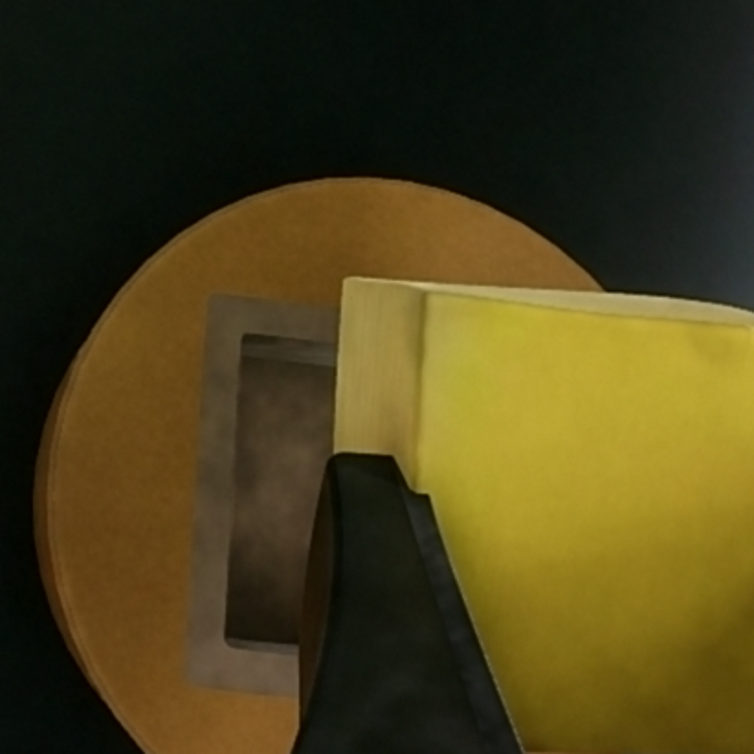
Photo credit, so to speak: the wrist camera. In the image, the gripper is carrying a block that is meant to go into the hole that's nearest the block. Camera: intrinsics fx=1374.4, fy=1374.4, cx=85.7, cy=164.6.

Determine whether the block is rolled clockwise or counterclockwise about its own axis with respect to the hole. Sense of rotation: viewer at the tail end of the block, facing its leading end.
counterclockwise
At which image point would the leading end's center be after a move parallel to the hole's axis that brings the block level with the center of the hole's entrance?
(409, 467)
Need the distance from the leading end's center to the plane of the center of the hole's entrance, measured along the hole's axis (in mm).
29.4 mm
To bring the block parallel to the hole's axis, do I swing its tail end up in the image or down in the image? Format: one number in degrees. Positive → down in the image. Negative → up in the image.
-13
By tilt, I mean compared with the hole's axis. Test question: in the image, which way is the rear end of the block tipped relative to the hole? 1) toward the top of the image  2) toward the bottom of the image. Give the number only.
2
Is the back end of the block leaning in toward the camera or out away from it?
toward
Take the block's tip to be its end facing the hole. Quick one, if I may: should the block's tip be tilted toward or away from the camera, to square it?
Toward
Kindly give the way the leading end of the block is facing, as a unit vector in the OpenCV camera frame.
[0.01, 0.03, 1.00]
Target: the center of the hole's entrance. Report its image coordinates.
(380, 499)
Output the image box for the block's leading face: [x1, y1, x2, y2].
[323, 276, 675, 636]
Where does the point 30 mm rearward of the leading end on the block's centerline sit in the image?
(607, 525)
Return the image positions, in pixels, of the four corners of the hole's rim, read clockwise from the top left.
(239, 333), (526, 359), (527, 674), (223, 651)
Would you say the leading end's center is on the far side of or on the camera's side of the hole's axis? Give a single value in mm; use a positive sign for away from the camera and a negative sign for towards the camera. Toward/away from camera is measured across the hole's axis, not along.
4.2
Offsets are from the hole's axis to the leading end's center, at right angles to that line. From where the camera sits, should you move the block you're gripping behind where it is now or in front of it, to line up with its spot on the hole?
In front
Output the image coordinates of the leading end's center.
(499, 455)
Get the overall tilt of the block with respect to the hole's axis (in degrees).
14 degrees
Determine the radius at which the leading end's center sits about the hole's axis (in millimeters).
5.4 mm
